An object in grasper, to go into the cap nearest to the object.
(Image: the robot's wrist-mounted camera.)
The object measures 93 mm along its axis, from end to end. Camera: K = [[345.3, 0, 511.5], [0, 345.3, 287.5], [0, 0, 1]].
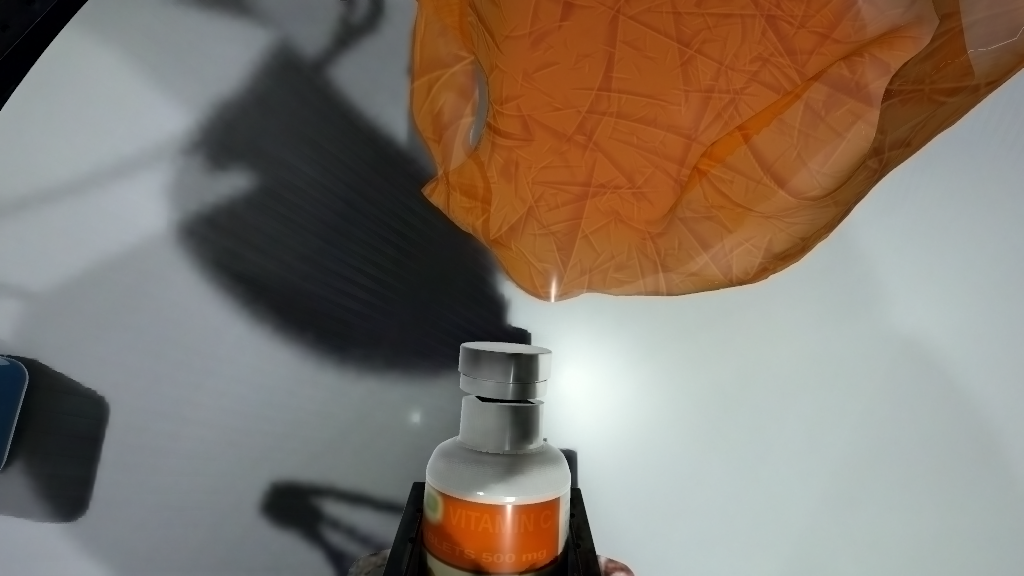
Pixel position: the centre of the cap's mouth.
[503, 388]
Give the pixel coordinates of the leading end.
[503, 399]
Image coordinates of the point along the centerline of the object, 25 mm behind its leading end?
[499, 466]
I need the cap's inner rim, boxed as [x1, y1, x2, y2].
[461, 379, 545, 399]
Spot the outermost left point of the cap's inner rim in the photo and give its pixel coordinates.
[461, 384]
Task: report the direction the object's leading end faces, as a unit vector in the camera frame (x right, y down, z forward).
[0.06, -0.98, 0.20]
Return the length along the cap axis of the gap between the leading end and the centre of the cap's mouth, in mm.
3
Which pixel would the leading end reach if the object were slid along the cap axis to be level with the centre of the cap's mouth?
[504, 392]
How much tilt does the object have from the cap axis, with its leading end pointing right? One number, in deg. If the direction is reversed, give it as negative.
-1
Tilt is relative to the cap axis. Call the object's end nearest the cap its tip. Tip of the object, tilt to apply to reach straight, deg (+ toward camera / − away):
8°
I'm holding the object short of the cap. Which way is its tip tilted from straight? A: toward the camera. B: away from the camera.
B
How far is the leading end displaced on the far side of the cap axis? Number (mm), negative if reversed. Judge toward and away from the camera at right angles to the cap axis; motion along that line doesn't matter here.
-8
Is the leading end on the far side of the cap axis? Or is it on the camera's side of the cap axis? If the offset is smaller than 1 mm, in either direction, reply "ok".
camera's side
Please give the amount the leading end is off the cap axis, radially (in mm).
8
